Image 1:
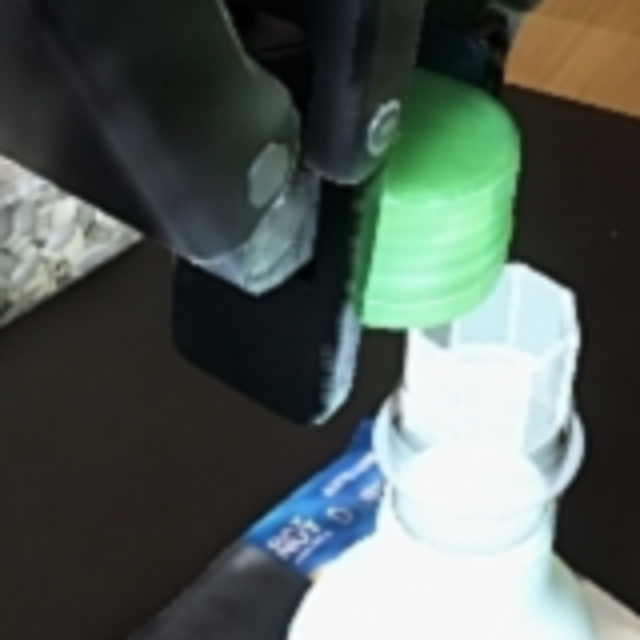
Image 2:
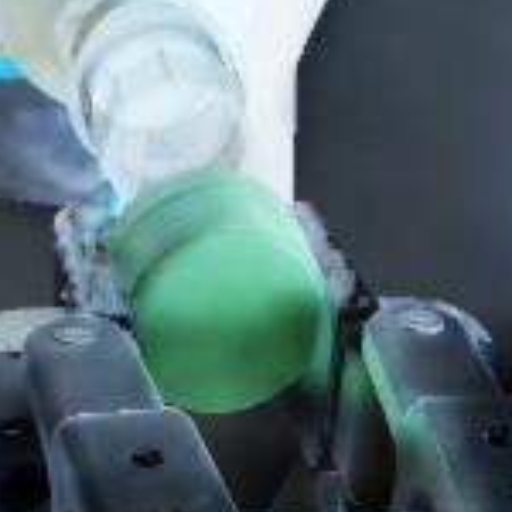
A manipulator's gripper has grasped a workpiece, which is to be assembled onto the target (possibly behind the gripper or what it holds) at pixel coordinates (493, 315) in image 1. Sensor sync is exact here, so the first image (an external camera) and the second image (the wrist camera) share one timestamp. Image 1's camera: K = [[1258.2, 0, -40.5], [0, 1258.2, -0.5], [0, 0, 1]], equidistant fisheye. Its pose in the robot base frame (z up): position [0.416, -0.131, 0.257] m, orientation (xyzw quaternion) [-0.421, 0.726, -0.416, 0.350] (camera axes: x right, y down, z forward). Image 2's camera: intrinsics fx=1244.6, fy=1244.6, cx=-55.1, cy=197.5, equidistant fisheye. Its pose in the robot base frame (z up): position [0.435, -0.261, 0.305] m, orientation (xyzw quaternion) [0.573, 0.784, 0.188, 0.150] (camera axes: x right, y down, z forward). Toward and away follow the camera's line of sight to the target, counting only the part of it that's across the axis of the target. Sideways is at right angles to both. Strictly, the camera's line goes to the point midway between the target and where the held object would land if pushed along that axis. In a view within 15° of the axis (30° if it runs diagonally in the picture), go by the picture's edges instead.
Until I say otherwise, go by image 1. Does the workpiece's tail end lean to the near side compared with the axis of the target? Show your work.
Leading end at (393, 251)
10 mm back along its center line: (400, 181)
If it were straight, that would be at (395, 178)
The difference has a component of 2.1 px to the near side
At about 5.16 px/mm, that's 2.1 / 5.16 = 0.4 mm
Its tail end leans asin(0.4 / 10) = 2° that way, so its leading end points to the far side
=> Yes
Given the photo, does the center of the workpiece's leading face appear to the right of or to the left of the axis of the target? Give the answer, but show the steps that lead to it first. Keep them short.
Leading end at (393, 251), target at (493, 315)
Gap along the axis ≈ 6.2 mm
Pushed straight on, it lands at (391, 294)
Its miss has a component of 103.3 px left
Scale that way ≈ 8.56 px/mm
Offset = 103.3 / 8.56 = 12.1 mm
=> Left
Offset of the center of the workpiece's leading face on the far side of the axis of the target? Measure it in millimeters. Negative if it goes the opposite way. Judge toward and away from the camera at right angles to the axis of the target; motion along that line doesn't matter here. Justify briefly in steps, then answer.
Image 1: leading end at (393, 251), target at (493, 315)
Image 2: leading end at (201, 260), target at (180, 153)
Let g be the gap along the axis, d the offset away from image 1's camera, and s the offset to the right in image 1
s ≈ -12.1 mm
In image 1 it looks 6.3 mm out along the axis: 0.77 g + 0.64 d + 0.03 s = 6.3
In image 2 it looks -1.7 mm across the axis (right is positive): -0.99 d - 0.11 s = -1.7
Solving: g = 6.1 mm, d = 3.1 mm
=> +3.1
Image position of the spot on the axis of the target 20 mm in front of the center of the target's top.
(506, 168)
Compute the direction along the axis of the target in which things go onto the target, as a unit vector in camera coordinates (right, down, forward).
[0.16, 0.90, 0.41]
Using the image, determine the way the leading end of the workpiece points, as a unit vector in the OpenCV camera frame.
[0.11, 0.88, 0.47]
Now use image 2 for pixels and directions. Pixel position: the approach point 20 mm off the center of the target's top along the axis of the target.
(205, 230)
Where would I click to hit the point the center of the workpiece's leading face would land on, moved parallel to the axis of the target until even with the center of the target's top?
(194, 236)
